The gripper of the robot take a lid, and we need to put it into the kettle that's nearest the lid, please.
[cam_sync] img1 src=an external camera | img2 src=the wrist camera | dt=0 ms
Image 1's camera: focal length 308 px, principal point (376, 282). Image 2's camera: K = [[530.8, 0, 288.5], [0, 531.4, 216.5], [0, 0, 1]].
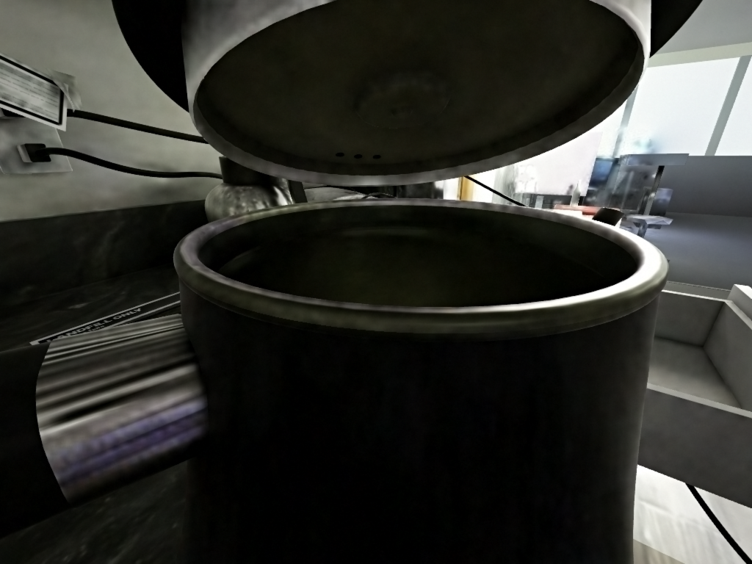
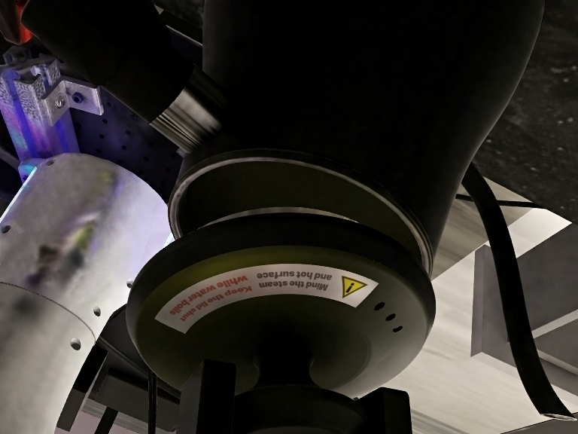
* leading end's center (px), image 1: (403, 143)
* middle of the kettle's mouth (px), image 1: (405, 222)
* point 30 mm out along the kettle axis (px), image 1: (411, 44)
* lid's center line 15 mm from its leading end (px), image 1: (399, 59)
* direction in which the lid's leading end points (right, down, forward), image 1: [0.06, 1.00, 0.08]
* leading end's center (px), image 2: (281, 293)
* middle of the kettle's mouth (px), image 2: (294, 254)
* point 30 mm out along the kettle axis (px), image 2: (266, 342)
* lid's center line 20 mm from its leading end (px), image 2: (283, 355)
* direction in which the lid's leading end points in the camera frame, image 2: [-0.04, -0.70, 0.71]
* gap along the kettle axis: 14.7 mm
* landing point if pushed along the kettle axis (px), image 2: (293, 252)
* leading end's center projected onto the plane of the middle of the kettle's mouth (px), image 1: (401, 222)

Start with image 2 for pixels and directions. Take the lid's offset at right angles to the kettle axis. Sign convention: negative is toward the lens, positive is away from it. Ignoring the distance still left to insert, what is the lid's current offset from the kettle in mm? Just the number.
-0.8

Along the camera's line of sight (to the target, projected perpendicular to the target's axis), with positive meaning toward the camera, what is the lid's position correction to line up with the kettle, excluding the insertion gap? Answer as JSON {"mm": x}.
{"mm": -0.8}

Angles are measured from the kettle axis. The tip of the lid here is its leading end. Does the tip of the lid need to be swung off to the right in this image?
Yes.

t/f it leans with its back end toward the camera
true

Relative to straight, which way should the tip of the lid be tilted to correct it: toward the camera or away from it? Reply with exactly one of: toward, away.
toward
